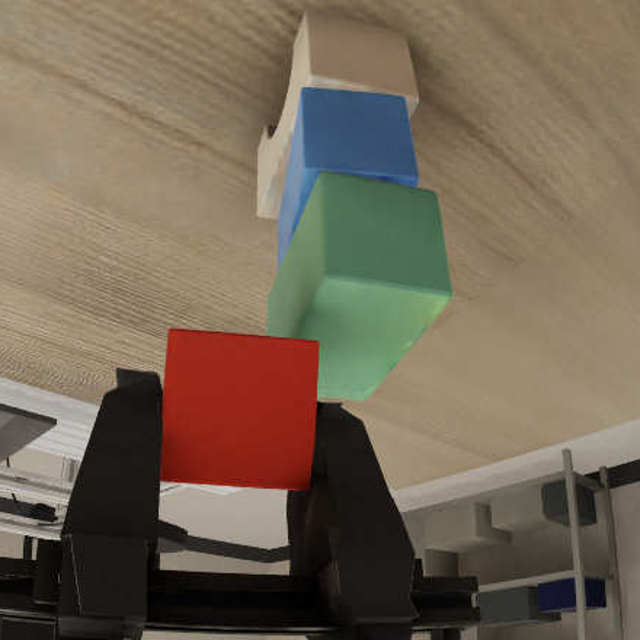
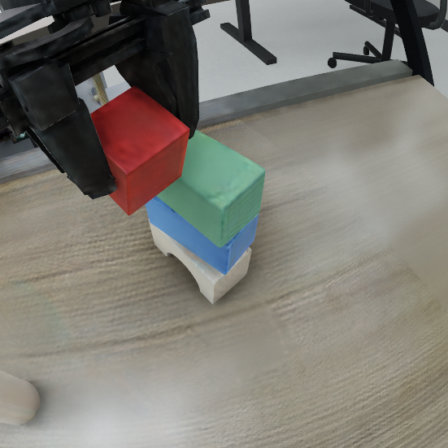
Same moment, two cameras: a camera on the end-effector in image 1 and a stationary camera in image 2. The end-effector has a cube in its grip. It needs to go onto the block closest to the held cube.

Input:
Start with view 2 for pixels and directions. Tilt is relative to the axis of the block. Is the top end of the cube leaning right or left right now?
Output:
Right

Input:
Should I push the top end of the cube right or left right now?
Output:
Left

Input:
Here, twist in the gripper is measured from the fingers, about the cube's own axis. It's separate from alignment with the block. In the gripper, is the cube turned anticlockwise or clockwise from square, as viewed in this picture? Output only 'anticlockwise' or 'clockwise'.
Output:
anticlockwise

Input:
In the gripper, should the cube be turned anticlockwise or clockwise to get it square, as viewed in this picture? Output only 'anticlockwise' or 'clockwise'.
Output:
clockwise

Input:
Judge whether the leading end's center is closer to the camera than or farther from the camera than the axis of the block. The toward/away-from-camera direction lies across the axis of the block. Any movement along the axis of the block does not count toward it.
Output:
Closer

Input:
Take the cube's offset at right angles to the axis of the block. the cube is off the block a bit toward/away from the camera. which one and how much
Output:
toward, 9.9 mm

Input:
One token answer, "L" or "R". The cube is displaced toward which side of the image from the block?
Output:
L

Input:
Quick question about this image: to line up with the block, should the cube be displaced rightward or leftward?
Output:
It should be displaced rightward.

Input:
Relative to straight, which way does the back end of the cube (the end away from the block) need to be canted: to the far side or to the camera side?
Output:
Far side

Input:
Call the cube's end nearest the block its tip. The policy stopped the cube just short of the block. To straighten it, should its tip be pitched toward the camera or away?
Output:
Its tip should be pitched toward the camera.
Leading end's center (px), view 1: [236, 347]
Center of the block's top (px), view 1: [349, 351]
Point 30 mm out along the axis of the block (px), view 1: [353, 473]
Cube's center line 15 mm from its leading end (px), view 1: [231, 416]
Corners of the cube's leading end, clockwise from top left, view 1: [168, 326], [319, 339], [290, 364], [165, 353]
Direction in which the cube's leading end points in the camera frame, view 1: [0.06, -0.99, 0.13]
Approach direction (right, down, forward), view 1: [0.03, -0.92, 0.39]
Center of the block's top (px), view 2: [195, 155]
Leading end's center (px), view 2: [134, 172]
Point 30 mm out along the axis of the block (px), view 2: [188, 98]
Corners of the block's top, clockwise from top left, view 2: [131, 145], [174, 116], [267, 168], [222, 210]
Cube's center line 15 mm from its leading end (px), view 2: [133, 150]
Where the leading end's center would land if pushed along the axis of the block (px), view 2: [136, 182]
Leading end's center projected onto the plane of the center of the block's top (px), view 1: [237, 322]

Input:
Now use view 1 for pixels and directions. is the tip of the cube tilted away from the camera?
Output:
no

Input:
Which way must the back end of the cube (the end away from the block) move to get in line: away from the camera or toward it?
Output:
Toward it

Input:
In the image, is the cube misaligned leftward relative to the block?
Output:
Yes

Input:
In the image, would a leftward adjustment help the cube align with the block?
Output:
No
